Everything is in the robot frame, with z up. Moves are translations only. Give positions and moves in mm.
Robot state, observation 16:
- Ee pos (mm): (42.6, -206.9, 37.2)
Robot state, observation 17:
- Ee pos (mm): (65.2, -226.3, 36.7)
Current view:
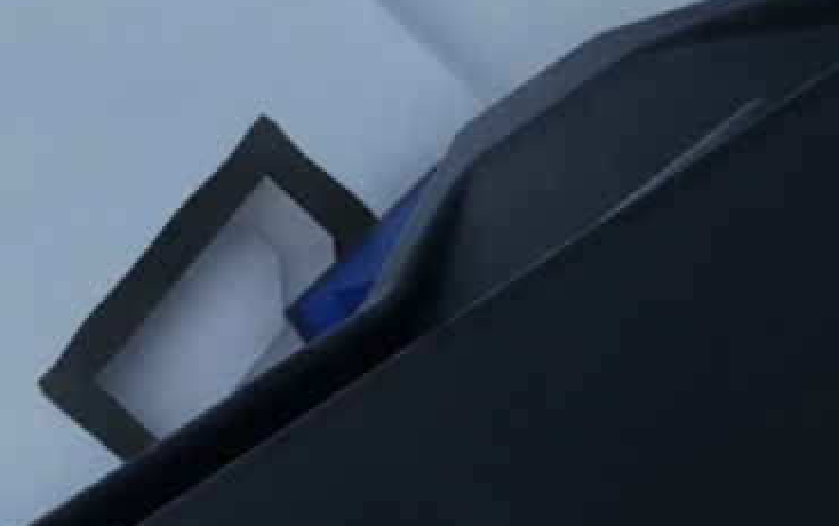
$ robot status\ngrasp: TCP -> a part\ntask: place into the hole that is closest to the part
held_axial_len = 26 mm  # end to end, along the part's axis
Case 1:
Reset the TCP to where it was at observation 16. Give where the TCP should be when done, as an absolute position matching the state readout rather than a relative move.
(42.6, -206.9, 37.2)
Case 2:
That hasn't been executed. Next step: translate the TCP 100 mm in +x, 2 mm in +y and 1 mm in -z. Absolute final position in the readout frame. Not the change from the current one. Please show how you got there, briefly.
Now at (65.2, -226.3, 36.7)
Move by (100.0, 2.0, -1.0)
x: 65.2 + 100.0 = 165.2
y: -226.3 + 2.0 = -224.3
z: 36.7 - 1.0 = 35.7
So: (165.2, -224.3, 35.7)
